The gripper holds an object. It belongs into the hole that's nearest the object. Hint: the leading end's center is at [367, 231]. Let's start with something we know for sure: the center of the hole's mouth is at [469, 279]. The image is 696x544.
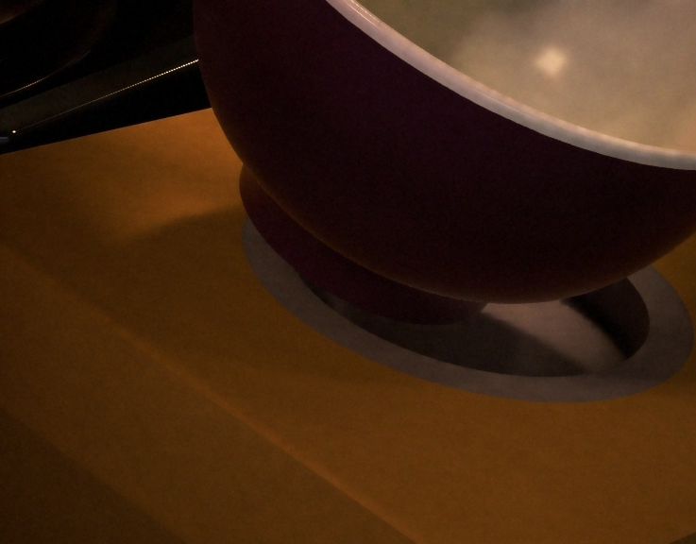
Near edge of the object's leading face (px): [343, 301]
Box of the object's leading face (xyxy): [237, 140, 493, 326]
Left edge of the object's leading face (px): [240, 167]
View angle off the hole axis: 64.0°
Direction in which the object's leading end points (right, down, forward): [-0.45, 0.75, 0.49]
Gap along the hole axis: 8.9 mm
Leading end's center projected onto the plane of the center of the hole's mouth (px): [356, 273]
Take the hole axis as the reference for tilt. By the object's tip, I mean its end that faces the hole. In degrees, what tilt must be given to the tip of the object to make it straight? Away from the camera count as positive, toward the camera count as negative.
-4.7°
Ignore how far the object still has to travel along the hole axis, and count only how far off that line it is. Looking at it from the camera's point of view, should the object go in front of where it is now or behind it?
behind
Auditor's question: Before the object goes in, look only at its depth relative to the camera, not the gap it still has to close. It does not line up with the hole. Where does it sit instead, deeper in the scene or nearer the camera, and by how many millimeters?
Nearer the camera, 10.0 mm
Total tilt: 13.9°
